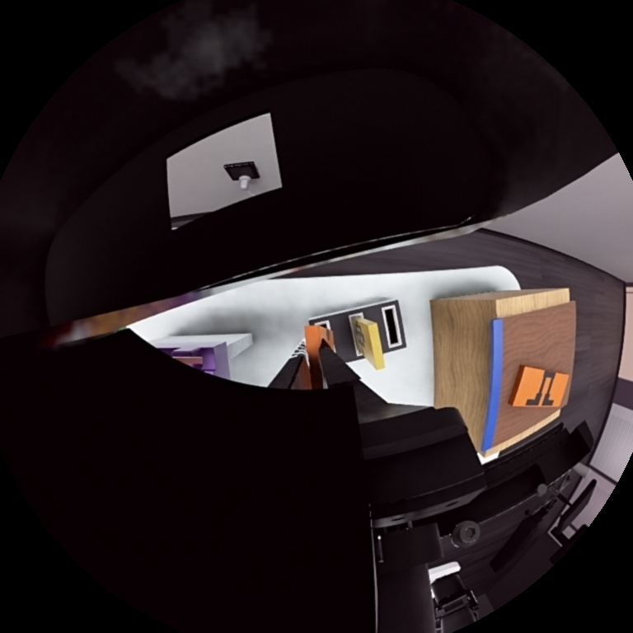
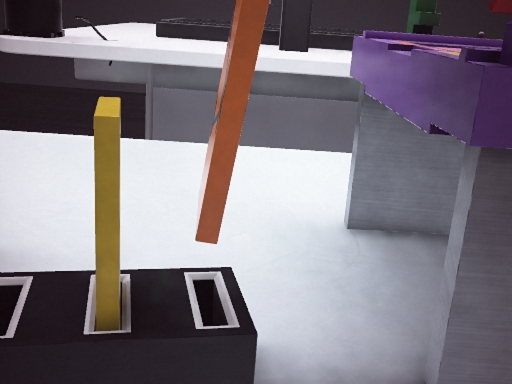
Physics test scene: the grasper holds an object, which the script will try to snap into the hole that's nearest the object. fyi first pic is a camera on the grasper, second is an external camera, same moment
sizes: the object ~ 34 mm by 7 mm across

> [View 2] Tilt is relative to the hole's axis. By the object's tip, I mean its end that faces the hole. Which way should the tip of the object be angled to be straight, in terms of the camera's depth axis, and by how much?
Toward the camera, 9°

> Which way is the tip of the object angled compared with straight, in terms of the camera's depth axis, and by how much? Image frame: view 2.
Away from the camera, 9°

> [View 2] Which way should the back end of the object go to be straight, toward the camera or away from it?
Away from the camera, by 9°.

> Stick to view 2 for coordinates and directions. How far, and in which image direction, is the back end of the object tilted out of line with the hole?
8° to the right

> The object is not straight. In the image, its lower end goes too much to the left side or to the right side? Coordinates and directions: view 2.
left

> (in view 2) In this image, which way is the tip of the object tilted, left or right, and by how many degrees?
Left, 8 degrees

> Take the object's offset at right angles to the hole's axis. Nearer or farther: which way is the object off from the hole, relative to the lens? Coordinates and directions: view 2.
Farther

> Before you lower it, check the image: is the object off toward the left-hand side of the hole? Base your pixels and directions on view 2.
Yes

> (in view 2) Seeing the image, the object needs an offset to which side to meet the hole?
The right

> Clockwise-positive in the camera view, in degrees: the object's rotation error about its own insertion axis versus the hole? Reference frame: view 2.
7°
